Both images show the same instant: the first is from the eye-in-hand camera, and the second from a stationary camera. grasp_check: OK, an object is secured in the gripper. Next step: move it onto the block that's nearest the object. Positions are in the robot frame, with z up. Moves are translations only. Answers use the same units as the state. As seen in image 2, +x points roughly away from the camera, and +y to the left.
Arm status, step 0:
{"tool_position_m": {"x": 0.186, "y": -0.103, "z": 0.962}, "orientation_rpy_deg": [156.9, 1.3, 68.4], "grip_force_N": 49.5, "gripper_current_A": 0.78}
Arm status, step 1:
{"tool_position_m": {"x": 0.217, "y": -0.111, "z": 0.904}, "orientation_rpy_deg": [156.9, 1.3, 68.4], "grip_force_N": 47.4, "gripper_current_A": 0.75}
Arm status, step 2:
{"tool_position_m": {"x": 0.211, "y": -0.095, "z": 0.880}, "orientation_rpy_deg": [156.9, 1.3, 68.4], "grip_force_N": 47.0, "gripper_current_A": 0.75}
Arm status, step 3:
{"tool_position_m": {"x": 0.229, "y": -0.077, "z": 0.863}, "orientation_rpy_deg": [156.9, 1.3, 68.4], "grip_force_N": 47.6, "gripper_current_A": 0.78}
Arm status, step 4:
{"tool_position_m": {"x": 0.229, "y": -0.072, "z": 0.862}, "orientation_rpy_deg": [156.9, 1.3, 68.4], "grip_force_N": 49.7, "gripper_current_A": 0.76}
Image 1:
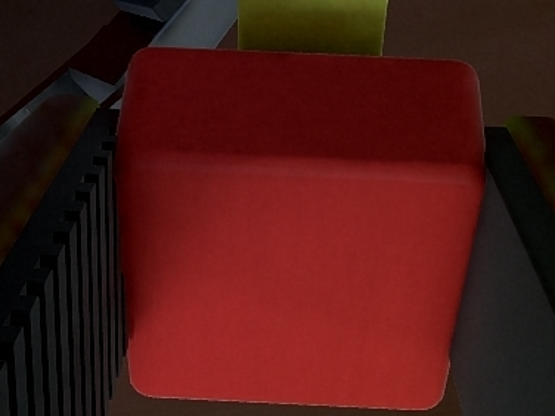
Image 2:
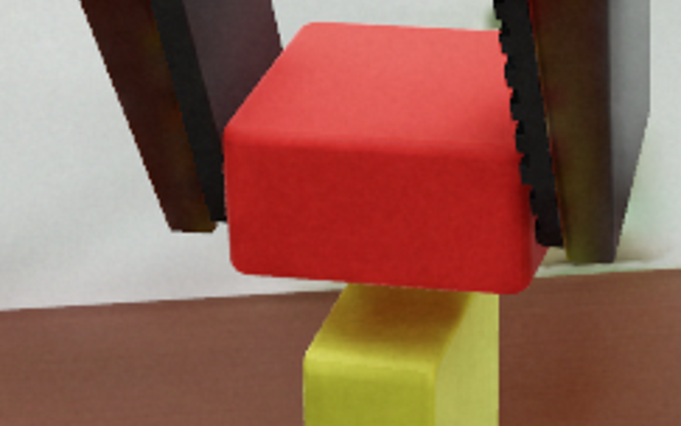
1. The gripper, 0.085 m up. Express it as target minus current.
{"x": 0.000, "y": 0.000, "z": 0.085}
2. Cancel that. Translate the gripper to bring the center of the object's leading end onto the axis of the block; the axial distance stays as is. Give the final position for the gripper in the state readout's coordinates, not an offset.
{"x": 0.227, "y": -0.071, "z": 0.862}
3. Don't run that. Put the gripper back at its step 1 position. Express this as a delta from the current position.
{"x": -0.012, "y": -0.039, "z": 0.042}
